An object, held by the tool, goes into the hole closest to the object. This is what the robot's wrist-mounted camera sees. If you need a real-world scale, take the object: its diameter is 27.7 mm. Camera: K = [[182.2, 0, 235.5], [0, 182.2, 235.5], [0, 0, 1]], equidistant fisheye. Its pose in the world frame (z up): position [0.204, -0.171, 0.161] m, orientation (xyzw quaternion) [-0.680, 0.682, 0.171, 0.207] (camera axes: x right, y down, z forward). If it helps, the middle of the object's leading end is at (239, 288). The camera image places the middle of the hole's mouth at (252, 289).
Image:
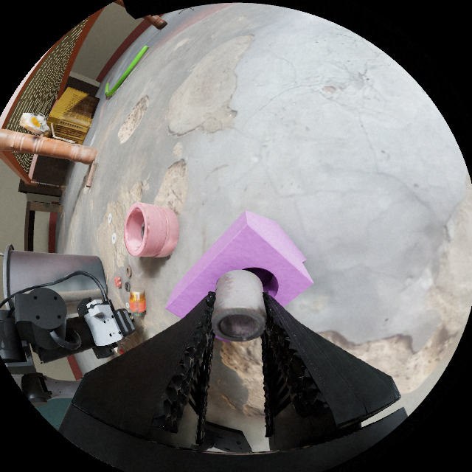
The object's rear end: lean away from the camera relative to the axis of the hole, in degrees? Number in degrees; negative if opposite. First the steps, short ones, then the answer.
Leading end at (239, 288)
20 mm back along its center line: (239, 313)
If it were straight, that would be at (239, 312)
The difference has a component of 0.4 px farther from the camera
At about 1.32 px/mm, that's 0.4 / 1.32 = 0.3 mm
Its rear end leans asin(0.3 / 20) = 1° that way, so its leading end points closer to the camera
Final answer: 1
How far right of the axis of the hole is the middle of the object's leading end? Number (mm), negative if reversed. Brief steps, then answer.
Leading end at (239, 288), hole at (252, 289)
Gap along the axis ≈ 1.1 mm
Pushed straight in, it lands at (239, 287)
Its miss has a component of 13.2 px left
Scale that way ≈ 1.67 px/mm
Offset = 13.2 / 1.67 = 7.9 mm
Final answer: -7.9
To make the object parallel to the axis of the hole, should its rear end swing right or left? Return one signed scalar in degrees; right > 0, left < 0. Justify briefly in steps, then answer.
Leading end at (239, 288)
20 mm back along its center line: (239, 313)
If it were straight, that would be at (239, 312)
The difference has a component of 0.2 px left
At about 1.99 px/mm, that's 0.2 / 1.99 = 0.1 mm
Its rear end leans asin(0.1 / 20) = 0° that way
Final answer: 0
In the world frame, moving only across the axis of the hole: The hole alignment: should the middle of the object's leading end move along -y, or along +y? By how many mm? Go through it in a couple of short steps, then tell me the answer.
Move right ≈ 7.9 mm, along [0.07, -0.87, -0.48]
Move farther from the camera ≈ 2.5 mm, along [-0.90, 0.15, -0.41]
y: 7.9 × -0.87 + 2.5 × 0.15 = -6.5 mm
Final answer: -y, 6.5 mm
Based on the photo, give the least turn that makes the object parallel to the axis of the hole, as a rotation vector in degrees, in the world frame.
[0, 1, 0]
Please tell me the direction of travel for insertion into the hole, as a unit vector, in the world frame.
[0.43, 0.46, -0.78]
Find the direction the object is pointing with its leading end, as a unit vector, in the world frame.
[0.44, 0.45, -0.77]
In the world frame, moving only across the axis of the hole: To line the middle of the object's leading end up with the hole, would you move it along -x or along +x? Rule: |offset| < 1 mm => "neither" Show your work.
Move right ≈ 7.9 mm, along [0.07, -0.87, -0.48]
Move farther from the camera ≈ 2.5 mm, along [-0.90, 0.15, -0.41]
x: 7.9 × 0.07 + 2.5 × -0.9 = -1.7 mm
Final answer: -x
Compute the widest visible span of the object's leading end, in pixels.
47 px
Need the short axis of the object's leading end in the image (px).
35 px
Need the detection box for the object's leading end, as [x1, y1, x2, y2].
[215, 269, 262, 304]
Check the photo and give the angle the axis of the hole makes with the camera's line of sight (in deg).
40°
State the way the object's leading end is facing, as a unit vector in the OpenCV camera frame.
[0.01, -0.40, 0.92]
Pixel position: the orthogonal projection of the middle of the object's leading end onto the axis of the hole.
(252, 290)
